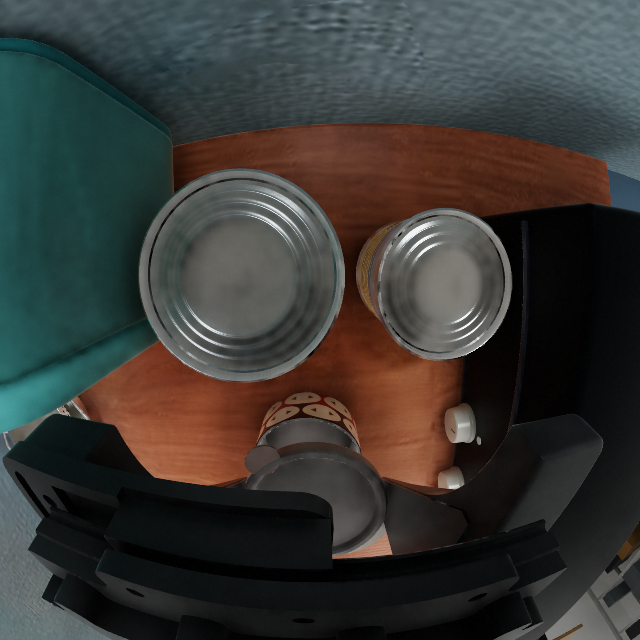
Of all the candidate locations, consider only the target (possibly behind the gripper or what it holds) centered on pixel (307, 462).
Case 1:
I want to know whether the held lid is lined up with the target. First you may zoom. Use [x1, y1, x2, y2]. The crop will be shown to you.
[220, 350, 430, 560]
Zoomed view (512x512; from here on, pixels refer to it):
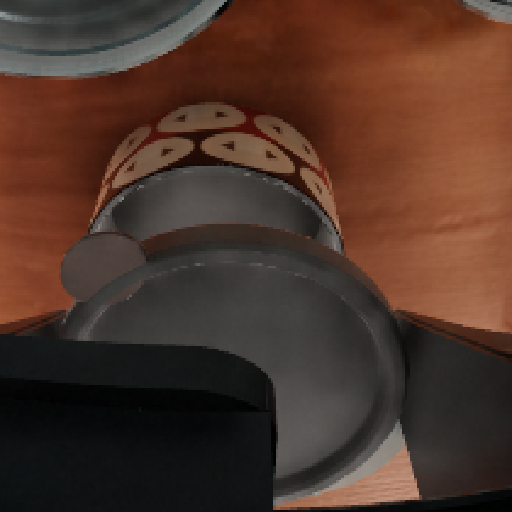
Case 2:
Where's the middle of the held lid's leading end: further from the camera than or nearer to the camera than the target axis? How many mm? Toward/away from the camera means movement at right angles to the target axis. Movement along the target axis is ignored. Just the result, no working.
Nearer, 5 mm
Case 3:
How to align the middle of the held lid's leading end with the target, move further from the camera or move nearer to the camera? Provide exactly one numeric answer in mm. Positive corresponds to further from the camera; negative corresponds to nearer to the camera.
5
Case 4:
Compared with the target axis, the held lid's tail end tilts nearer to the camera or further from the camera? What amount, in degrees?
Nearer, 9°
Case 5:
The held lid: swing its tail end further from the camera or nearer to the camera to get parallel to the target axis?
Further
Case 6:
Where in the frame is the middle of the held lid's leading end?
[230, 367]
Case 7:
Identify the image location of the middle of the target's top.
[213, 274]
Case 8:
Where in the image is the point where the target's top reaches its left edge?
[82, 266]
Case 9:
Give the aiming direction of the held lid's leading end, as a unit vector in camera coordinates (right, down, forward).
[0.00, -0.06, 1.00]
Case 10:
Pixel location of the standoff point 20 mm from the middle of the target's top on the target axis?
[211, 329]
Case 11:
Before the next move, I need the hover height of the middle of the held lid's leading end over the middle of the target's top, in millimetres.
37 mm
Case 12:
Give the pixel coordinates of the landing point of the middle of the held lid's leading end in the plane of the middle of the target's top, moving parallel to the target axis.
[232, 258]
